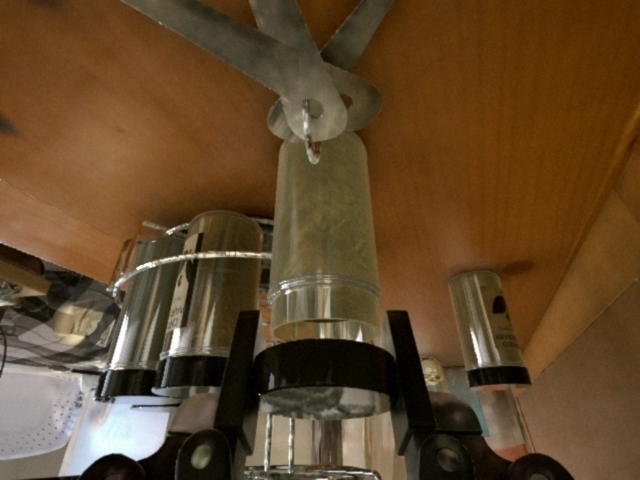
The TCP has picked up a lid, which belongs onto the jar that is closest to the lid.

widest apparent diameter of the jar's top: 111 px
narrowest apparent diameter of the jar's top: 29 px
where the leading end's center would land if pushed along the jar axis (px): x=323, y=327
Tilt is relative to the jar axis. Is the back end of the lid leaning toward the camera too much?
Yes
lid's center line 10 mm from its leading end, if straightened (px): x=324, y=398
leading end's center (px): x=324, y=364
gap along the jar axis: 12.2 mm
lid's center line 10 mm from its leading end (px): x=324, y=397
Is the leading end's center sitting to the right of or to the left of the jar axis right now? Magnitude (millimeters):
left, 0.3 mm
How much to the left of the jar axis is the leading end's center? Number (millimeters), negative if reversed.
0.3
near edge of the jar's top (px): x=324, y=317
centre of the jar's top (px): x=324, y=334
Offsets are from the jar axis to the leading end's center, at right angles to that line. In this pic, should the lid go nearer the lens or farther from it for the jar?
Farther
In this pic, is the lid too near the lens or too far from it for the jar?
Too near
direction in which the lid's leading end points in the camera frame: [0.00, -0.79, 0.62]
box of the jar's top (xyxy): [269, 317, 380, 346]
